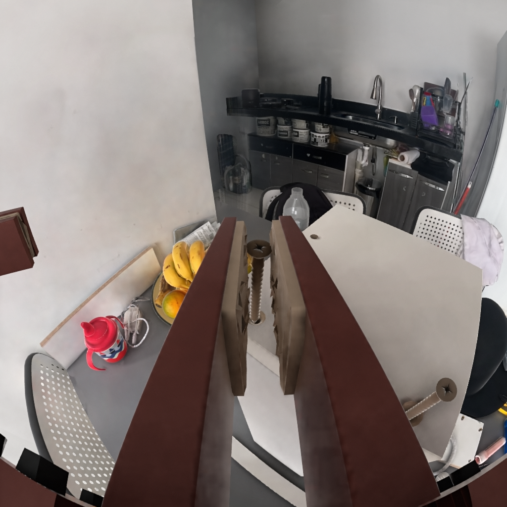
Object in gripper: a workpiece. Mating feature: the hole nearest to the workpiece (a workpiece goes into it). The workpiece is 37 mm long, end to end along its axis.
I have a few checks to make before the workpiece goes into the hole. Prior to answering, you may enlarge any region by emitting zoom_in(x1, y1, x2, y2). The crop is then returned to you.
zoom_in(190, 260, 300, 370)
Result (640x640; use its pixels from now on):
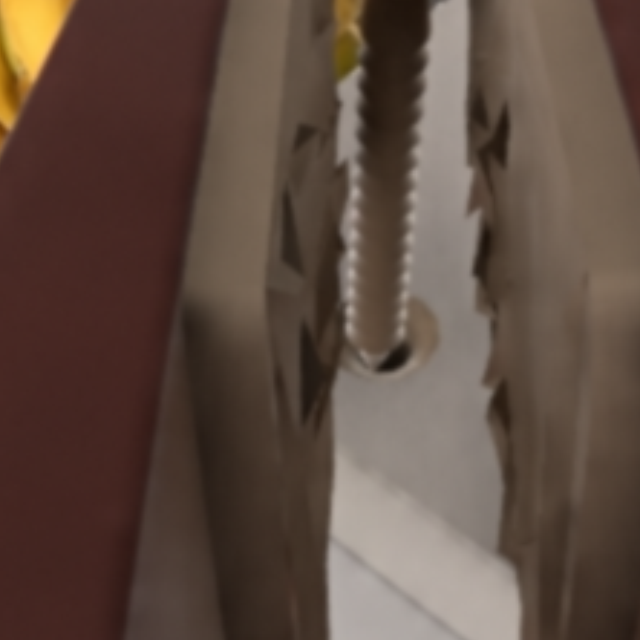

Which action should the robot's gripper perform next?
Swing the workpiece's top 5° to the left, pivoting on its lower end. Shift the workpiece 0.9 mm to the right and 5.1 mm away from the viewer. Then slide it straight in.
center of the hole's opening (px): (383, 334)
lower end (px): (372, 374)
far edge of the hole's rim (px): (380, 296)
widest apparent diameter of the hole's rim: 95 px
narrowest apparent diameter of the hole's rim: 76 px
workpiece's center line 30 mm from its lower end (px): (394, 31)
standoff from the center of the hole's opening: 2.8 mm
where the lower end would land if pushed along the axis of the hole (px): (374, 397)
